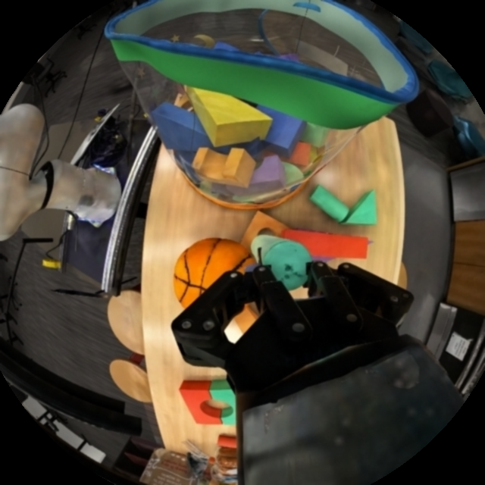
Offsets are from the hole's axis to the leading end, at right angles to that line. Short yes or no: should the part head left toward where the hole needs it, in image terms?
No
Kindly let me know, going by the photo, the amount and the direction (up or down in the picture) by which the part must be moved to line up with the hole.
Up, 13 mm
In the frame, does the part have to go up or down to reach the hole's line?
It has to go up in the frame.
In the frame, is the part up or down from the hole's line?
It's down from the line in the frame.
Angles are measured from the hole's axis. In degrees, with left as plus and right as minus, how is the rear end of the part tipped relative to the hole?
-2.8°
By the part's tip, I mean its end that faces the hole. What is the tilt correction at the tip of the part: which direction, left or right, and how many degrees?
Right, 2.8°
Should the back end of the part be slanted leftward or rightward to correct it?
It should be slanted leftward.
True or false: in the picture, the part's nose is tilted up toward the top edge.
True
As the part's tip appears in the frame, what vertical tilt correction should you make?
Tip tilted down
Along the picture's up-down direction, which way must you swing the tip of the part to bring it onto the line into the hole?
Downward
